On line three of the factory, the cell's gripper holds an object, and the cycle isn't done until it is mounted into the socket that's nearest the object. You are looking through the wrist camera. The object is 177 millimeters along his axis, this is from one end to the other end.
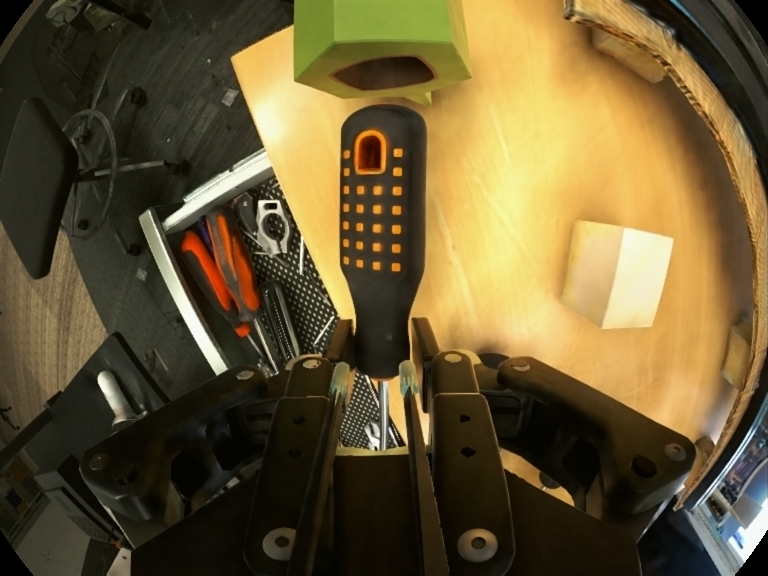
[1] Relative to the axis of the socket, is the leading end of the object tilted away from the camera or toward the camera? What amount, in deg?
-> away, 1°

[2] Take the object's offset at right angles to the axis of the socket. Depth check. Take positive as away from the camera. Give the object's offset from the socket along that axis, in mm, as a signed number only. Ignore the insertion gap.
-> +2.7

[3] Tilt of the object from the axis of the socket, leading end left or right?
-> right

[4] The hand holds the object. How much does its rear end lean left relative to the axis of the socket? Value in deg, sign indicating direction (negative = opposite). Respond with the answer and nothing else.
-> 4
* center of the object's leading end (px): (386, 104)
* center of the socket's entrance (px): (385, 75)
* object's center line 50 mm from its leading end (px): (385, 237)
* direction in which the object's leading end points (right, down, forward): [0.01, -0.96, -0.28]
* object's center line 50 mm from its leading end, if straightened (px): (393, 237)
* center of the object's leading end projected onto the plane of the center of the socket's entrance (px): (384, 77)
